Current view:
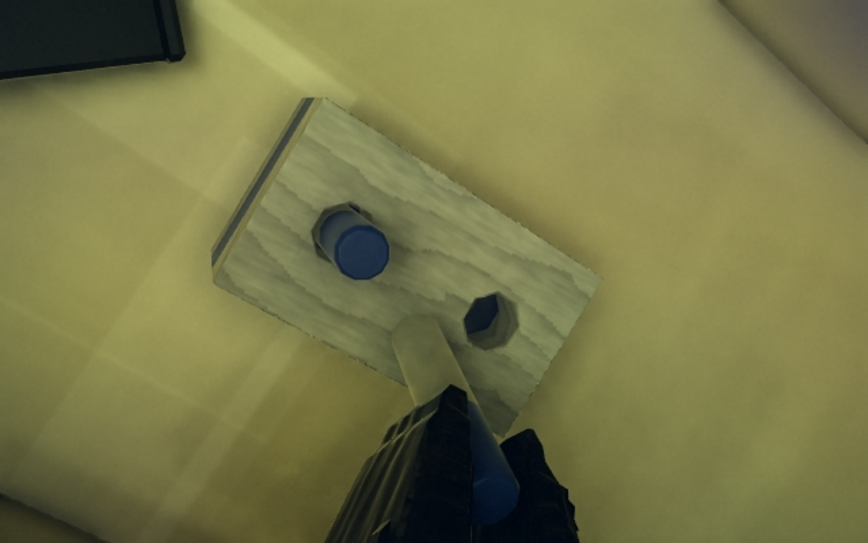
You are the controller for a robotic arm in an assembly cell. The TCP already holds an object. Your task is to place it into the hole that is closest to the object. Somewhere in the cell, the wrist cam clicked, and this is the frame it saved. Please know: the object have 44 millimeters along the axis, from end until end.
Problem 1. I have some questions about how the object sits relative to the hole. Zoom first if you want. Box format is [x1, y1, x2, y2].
[220, 120, 610, 510]
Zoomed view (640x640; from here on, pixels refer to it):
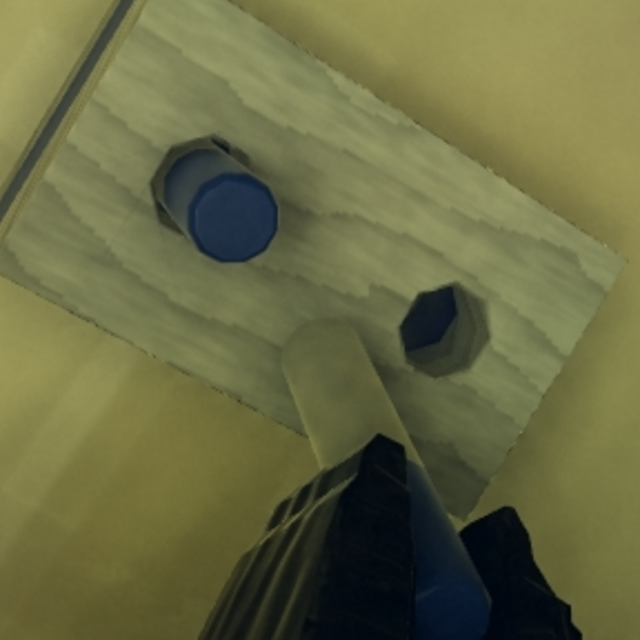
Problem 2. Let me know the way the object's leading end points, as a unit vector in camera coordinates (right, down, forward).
[-0.23, -0.42, 0.88]
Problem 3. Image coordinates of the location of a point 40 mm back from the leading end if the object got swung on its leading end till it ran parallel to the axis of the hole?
(446, 493)
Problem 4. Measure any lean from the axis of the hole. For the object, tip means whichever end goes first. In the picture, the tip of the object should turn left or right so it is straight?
left
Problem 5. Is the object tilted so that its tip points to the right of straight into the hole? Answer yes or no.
yes
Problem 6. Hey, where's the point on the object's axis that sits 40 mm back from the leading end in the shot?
(427, 593)
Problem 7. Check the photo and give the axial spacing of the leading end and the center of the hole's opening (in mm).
3 mm
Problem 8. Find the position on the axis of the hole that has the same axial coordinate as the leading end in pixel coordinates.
(455, 339)
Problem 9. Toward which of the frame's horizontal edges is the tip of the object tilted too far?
Toward the top edge
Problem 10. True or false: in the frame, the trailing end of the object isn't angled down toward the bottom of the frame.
False
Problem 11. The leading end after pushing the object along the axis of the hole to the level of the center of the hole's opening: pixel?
(314, 345)
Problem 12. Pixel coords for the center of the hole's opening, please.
(446, 332)
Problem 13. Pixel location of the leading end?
(321, 353)
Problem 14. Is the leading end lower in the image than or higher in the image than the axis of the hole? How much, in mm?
0 mm
